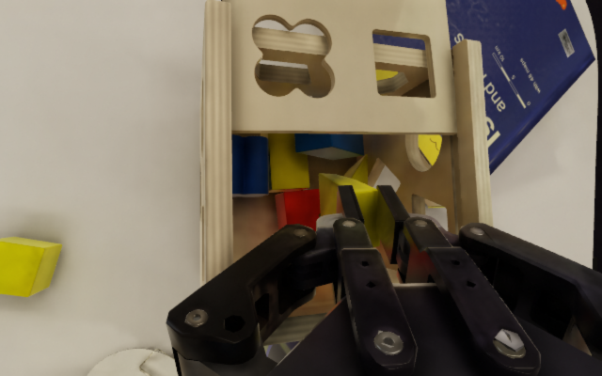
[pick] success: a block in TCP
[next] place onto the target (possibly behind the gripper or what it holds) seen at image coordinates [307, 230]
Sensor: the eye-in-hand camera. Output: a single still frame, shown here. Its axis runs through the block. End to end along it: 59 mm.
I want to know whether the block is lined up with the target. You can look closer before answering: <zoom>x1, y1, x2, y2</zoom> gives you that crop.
<zoom>150, 10, 430, 290</zoom>
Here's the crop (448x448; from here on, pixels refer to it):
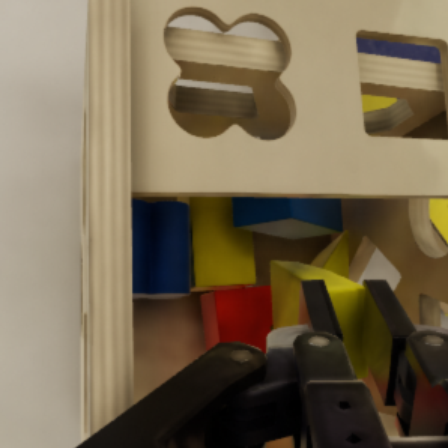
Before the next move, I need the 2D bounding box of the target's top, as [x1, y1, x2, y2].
[213, 284, 289, 424]
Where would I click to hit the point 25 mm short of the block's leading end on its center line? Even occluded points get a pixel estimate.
(308, 307)
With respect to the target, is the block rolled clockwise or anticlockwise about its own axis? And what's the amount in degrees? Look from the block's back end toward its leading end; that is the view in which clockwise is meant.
1 degree anticlockwise
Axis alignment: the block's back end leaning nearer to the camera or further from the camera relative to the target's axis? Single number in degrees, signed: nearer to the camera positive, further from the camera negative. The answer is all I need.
3
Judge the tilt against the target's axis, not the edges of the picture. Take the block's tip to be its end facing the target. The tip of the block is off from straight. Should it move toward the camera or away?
toward
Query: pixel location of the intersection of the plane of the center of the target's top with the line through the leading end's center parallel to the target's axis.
(264, 297)
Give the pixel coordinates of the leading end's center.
(286, 293)
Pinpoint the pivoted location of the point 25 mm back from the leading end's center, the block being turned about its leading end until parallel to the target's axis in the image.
(312, 288)
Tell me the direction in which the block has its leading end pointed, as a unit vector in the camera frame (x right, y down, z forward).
[-0.24, -0.20, 0.95]
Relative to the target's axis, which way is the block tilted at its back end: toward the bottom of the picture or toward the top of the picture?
Down
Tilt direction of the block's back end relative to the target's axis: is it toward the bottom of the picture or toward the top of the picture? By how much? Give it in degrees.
16 degrees down
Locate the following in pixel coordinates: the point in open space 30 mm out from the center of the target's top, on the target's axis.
(275, 355)
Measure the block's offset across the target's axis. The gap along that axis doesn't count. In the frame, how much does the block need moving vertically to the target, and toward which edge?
25 mm, toward the bottom edge
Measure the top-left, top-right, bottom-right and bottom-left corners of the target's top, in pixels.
(213, 290), (273, 284), (289, 413), (229, 424)
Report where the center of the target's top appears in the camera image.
(252, 352)
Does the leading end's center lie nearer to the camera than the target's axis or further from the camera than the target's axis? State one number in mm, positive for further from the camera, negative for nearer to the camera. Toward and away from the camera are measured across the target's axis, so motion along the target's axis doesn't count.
7
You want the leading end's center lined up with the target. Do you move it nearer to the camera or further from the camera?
Nearer
